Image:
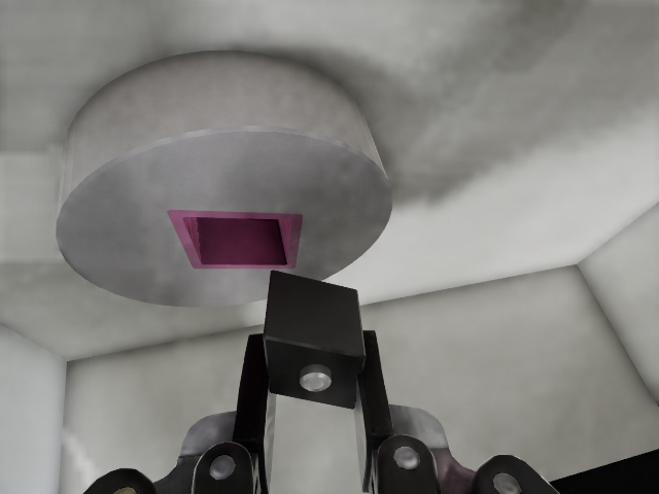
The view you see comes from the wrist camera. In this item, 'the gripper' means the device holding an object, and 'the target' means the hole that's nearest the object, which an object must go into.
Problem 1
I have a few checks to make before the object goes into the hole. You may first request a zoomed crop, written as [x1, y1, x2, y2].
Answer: [160, 110, 530, 480]
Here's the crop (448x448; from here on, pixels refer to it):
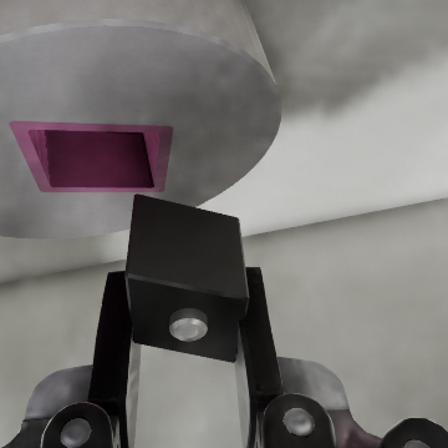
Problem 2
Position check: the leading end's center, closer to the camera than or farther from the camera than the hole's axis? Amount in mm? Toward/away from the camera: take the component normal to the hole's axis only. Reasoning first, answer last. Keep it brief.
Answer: Leading end at [185, 239], hole at [100, 163]
Gap along the axis ≈ 15.4 mm
Pushed straight in, it lands at [173, 187]
Its miss has a component of 37.4 px farther from the camera
Scale that way ≈ 1.89 px/mm
Offset = 37.4 / 1.89 = 19.8 mm
=> farther, 19.8 mm
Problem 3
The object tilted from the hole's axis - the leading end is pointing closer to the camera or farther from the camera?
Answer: farther
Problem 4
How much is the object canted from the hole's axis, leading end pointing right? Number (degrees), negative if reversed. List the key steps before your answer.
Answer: Leading end at [185, 239]
20 mm back along its center line: [185, 305]
If it were straight, that would be at [203, 318]
The difference has a component of 16.3 px left
At about 4.35 px/mm, that's 16.3 / 4.35 = 3.7 mm
Its rear end leans asin(3.7 / 20) = 11° that way, so its leading end points right
=> 11
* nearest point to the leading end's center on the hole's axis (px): [109, 223]
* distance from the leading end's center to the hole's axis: 25.8 mm
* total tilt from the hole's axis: 26°
